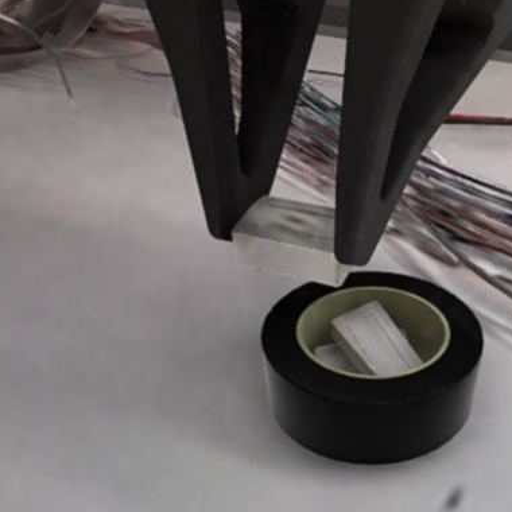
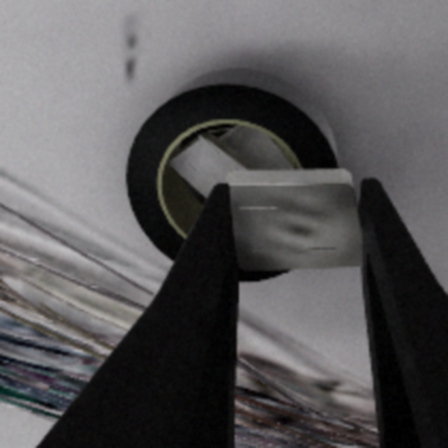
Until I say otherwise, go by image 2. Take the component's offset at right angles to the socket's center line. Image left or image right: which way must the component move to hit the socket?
Image left
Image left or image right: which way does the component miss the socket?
Image right
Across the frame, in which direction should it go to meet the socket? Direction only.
left
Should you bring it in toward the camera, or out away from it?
Out away from it
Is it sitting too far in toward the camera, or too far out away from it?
Too far in toward the camera
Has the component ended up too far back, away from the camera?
No
